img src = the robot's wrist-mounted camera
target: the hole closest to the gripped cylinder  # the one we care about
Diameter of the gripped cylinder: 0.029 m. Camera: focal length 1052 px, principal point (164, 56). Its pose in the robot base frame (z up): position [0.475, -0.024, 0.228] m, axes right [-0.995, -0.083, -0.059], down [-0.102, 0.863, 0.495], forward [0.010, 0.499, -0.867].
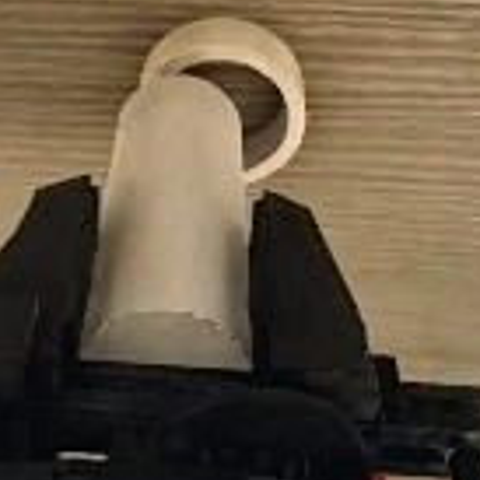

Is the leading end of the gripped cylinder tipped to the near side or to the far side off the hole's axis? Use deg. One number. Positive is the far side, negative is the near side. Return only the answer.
7
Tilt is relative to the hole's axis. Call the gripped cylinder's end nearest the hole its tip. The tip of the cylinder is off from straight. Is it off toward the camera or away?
away
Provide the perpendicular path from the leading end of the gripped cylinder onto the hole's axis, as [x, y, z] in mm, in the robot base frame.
[-9.7, -0.7, 0.0]
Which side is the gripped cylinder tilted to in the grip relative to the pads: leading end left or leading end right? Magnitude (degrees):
0°
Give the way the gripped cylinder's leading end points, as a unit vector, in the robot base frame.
[0.01, 0.13, -0.99]
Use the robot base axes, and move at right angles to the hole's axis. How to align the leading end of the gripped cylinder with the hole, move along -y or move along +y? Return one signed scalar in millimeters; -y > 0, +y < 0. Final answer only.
0.7
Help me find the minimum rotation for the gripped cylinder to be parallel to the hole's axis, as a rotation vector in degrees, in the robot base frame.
[-7, 0, 0]
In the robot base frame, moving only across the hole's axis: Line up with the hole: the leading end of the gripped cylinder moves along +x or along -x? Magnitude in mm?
9.7 mm -x
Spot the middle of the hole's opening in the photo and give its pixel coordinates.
(220, 119)
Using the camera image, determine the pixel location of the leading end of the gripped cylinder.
(179, 130)
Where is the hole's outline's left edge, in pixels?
(152, 115)
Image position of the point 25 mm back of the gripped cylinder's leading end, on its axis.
(176, 182)
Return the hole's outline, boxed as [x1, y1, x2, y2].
[153, 61, 289, 174]
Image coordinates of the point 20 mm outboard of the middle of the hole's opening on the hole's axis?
(219, 168)
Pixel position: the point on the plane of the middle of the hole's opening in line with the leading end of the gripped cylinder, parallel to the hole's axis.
(180, 118)
